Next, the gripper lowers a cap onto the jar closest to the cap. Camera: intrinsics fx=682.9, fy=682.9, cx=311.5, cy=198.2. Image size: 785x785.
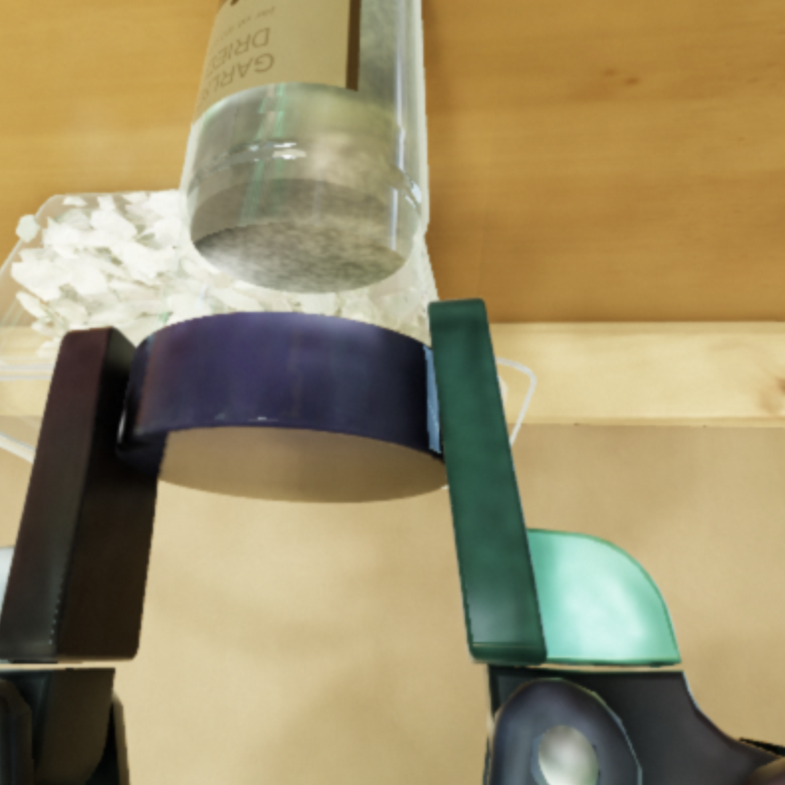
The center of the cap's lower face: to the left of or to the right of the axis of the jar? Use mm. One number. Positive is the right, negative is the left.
0.5
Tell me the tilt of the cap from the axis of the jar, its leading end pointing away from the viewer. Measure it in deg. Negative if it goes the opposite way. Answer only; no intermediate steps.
-0.5
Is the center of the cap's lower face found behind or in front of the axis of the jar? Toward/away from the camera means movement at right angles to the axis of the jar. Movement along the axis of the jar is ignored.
In front
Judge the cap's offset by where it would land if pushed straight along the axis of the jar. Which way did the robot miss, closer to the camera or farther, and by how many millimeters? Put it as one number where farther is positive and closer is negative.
-3.0 mm
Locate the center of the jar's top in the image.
[300, 244]
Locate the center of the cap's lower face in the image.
[293, 375]
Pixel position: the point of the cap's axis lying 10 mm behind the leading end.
[287, 448]
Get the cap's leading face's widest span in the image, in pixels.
320 px
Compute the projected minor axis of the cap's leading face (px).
109 px
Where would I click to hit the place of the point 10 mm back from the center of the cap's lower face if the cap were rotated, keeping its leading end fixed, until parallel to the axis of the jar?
[287, 448]
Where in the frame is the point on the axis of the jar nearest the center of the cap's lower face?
[289, 382]
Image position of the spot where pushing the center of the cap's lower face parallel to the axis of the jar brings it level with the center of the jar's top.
[304, 234]
